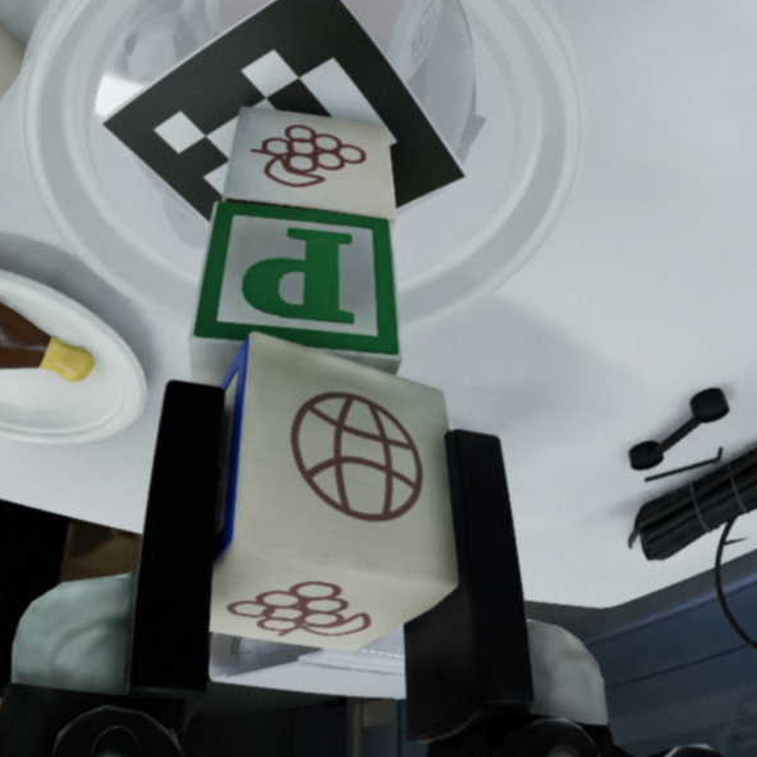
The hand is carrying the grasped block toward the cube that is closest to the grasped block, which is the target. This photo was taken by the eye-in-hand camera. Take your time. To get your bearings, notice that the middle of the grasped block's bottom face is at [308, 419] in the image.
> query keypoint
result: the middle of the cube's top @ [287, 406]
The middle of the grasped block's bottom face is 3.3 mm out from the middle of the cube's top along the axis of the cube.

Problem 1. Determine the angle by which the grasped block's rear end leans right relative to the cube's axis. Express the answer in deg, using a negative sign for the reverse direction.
1
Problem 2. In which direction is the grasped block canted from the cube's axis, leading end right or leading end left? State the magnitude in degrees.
left, 1°
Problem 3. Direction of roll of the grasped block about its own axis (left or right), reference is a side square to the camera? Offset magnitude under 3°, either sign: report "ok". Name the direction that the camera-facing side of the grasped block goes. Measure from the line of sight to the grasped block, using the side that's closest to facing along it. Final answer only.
right
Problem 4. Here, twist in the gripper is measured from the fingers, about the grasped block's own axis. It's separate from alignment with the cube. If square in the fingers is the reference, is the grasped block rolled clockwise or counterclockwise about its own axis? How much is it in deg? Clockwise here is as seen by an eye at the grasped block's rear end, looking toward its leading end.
clockwise, 11°
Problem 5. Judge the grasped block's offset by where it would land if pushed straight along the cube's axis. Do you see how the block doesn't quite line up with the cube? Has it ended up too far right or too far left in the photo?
It's ended up too far right.
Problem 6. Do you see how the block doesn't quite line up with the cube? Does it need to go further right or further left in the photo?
It needs to go further left.
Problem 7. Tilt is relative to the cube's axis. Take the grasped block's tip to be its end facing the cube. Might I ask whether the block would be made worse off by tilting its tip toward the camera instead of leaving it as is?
No
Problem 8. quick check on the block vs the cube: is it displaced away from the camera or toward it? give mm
toward the camera, 2 mm
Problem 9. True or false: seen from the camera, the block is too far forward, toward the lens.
True
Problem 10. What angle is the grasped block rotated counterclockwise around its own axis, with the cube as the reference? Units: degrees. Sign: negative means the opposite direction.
-18
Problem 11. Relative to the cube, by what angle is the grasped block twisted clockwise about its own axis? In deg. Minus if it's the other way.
18
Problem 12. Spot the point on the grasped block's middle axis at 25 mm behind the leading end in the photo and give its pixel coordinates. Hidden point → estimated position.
[307, 578]
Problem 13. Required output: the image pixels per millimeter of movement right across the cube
6.5
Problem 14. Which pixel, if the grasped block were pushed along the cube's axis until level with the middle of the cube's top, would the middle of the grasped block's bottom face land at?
[309, 401]
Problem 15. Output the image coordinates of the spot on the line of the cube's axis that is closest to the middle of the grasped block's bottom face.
[286, 425]
